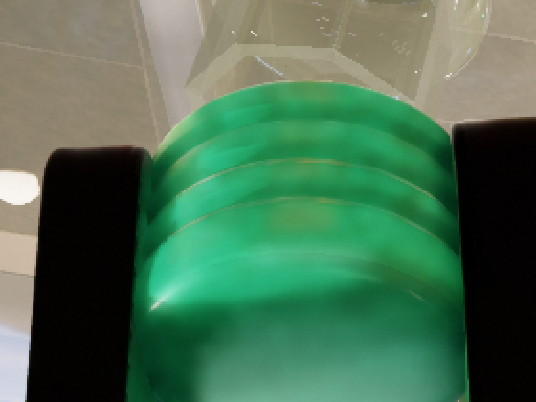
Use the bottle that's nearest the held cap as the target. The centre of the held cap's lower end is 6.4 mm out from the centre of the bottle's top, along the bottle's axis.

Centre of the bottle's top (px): [306, 127]
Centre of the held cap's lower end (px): [312, 192]
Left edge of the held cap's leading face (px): [147, 166]
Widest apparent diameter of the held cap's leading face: 328 px
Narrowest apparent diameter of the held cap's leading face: 220 px
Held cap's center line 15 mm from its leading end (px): [306, 346]
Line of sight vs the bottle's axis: 52 deg
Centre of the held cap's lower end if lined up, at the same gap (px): [288, 188]
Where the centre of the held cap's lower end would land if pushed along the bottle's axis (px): [330, 131]
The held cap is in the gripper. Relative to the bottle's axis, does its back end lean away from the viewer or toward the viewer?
Toward
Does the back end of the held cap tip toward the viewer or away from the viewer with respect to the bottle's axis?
Toward
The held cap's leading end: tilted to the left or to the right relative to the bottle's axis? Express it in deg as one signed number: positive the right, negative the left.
-10
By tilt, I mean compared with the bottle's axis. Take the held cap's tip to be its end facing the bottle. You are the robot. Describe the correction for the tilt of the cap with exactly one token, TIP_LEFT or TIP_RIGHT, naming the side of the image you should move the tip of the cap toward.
TIP_RIGHT
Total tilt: 13 deg
